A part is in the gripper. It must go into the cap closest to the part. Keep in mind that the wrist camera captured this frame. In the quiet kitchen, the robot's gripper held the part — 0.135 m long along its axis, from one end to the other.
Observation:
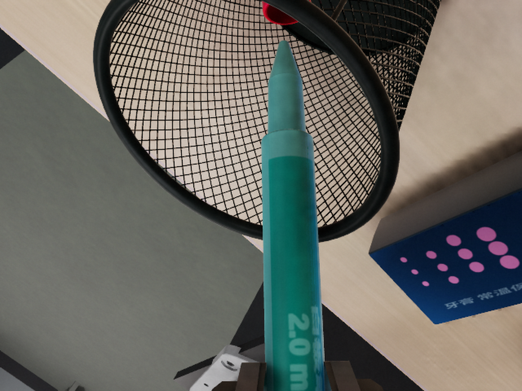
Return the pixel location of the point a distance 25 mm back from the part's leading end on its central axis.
(286, 110)
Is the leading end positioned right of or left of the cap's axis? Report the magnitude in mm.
2.4 mm left
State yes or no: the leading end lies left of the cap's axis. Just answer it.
Yes
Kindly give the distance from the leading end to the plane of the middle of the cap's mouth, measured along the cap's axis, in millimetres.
12.4
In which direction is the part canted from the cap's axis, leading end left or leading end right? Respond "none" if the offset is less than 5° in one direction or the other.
none
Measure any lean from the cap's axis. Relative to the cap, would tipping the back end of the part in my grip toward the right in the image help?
Yes
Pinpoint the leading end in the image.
(283, 42)
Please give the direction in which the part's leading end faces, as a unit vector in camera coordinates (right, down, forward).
[-0.02, -0.95, 0.32]
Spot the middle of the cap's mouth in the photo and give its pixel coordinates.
(287, 10)
